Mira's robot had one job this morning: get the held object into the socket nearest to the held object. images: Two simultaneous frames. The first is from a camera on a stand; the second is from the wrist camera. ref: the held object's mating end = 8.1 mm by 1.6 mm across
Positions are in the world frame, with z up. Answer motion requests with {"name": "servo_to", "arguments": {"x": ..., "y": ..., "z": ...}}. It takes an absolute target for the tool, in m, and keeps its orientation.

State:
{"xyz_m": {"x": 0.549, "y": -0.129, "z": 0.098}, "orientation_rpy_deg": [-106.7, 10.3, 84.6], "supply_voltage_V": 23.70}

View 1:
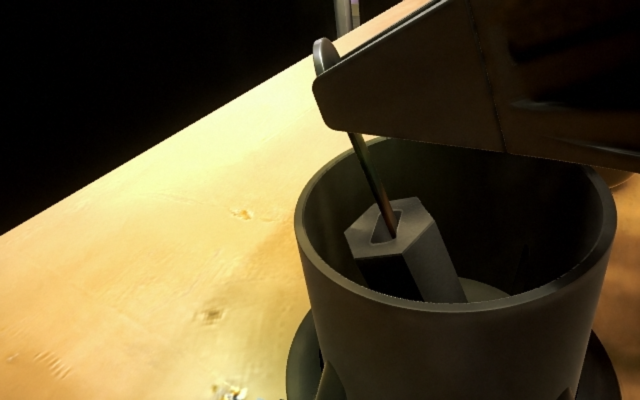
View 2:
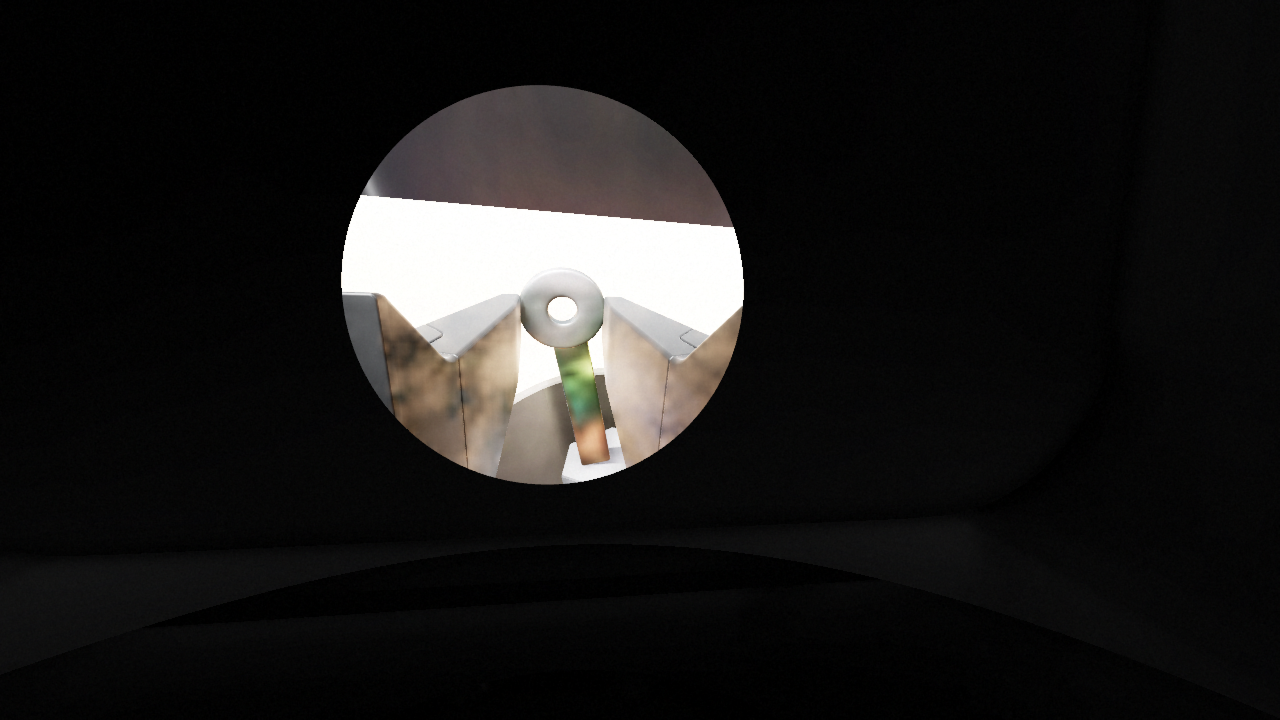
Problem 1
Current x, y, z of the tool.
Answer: {"x": 0.549, "y": -0.129, "z": 0.098}
